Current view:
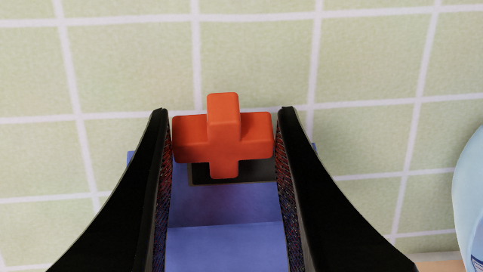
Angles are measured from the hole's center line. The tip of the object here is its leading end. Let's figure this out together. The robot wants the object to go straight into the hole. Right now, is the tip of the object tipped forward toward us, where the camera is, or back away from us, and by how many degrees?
Back away from us, 8 degrees.
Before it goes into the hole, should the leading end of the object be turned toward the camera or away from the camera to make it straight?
toward
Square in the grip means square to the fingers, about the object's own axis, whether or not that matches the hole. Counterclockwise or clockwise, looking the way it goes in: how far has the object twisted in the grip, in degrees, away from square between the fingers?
counterclockwise, 2 degrees
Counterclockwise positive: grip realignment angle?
-2°
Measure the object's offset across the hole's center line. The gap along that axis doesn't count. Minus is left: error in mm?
-5 mm
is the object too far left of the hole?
yes
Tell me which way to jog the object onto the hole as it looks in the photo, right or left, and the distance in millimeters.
Right, 5 millimeters
